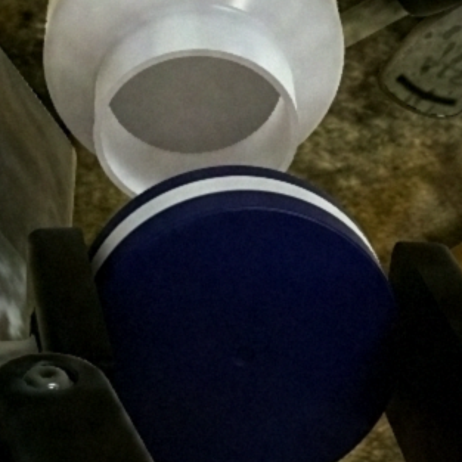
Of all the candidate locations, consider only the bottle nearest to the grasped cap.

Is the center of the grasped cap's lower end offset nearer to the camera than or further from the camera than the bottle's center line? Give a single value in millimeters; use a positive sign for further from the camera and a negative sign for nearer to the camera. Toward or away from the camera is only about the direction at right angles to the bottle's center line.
-0.7

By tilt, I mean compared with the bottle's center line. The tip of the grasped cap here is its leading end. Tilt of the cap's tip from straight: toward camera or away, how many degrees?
Away, 17°

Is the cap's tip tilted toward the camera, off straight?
No.

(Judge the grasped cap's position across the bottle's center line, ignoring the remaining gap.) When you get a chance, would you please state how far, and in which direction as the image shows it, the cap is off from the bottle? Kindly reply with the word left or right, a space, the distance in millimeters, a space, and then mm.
right 2.9 mm

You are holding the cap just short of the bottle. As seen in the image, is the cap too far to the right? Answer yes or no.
Yes
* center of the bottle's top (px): (195, 135)
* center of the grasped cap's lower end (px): (226, 309)
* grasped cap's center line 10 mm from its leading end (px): (238, 344)
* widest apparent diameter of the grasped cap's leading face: 311 px
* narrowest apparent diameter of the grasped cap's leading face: 278 px
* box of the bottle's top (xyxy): [92, 48, 300, 215]
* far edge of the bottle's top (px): (200, 216)
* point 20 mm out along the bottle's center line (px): (199, 217)
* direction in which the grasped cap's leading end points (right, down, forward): [0.00, -0.32, 0.95]

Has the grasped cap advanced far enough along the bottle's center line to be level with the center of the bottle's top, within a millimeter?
no
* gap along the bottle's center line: 40.0 mm
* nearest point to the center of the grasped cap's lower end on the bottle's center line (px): (204, 313)
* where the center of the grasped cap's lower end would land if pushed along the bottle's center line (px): (214, 131)
